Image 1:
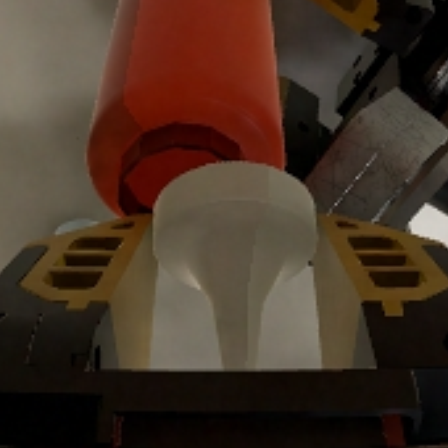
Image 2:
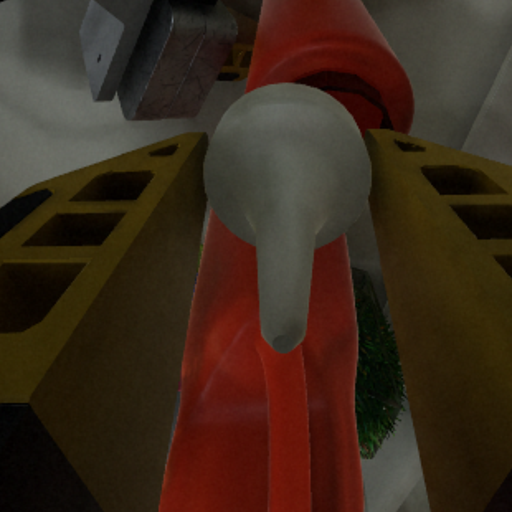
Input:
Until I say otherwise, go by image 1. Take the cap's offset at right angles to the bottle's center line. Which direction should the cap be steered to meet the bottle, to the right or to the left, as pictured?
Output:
It should be steered to the left.

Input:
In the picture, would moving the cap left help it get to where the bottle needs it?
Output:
Yes

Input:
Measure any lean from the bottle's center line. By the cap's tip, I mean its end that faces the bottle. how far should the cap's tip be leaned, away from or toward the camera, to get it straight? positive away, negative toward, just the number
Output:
+11°
